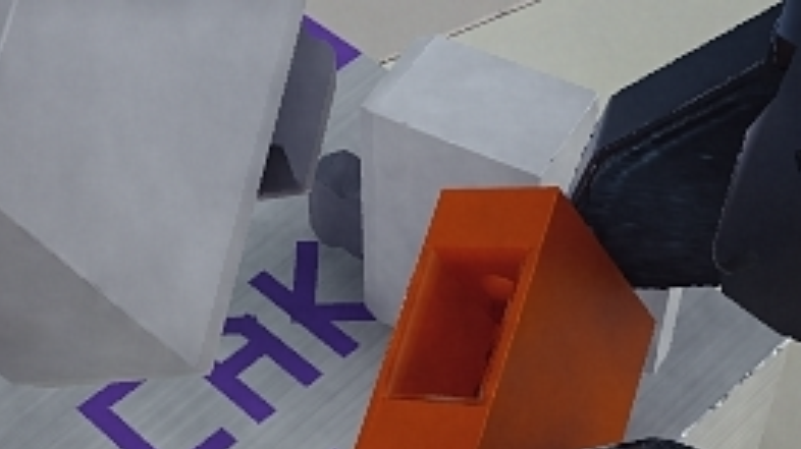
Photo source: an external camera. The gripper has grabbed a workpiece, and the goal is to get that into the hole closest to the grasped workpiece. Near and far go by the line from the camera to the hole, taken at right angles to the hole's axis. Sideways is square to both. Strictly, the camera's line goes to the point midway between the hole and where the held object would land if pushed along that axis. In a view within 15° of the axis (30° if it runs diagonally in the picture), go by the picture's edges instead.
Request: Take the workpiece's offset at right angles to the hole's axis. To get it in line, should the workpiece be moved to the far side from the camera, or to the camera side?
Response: To the camera side, 2 mm.
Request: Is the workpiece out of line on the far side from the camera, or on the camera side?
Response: On the far side from the camera, 2 mm.
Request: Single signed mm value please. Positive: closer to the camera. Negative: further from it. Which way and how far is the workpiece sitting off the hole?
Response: -2
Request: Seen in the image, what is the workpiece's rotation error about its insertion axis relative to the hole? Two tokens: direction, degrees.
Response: anticlockwise 7
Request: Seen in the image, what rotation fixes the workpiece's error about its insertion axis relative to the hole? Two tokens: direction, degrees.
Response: clockwise 7
